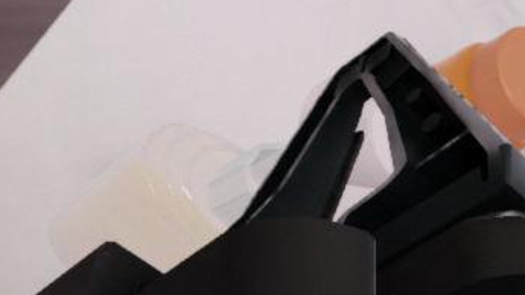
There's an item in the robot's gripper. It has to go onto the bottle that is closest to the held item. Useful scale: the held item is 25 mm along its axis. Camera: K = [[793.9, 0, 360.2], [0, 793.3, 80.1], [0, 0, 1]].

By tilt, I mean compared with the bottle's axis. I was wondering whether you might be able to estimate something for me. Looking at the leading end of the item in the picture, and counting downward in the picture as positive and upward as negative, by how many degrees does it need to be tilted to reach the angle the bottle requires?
+14.5°

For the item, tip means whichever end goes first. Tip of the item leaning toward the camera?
No

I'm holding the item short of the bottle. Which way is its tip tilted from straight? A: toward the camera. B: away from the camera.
B

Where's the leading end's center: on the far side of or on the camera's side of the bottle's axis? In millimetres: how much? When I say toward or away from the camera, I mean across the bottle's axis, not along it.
4.7 mm to the camera's side

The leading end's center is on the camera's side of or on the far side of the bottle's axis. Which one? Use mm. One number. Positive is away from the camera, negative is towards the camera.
-4.7

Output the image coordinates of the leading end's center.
(346,128)

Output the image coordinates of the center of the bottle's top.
(276,175)

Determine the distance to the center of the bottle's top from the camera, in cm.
18.4 cm

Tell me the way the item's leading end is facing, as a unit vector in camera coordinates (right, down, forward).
[-0.54, 0.05, 0.84]

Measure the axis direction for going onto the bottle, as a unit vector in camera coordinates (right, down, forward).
[-0.57, 0.34, 0.75]

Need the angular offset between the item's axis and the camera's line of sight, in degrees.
31.9

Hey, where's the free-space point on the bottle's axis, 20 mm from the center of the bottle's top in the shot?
(322,151)

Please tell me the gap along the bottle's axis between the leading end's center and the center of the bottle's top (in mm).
36.4

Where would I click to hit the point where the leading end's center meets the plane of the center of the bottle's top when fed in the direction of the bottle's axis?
(256,176)

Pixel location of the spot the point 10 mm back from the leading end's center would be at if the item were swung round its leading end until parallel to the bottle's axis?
(377,112)

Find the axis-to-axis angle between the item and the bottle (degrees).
17.6
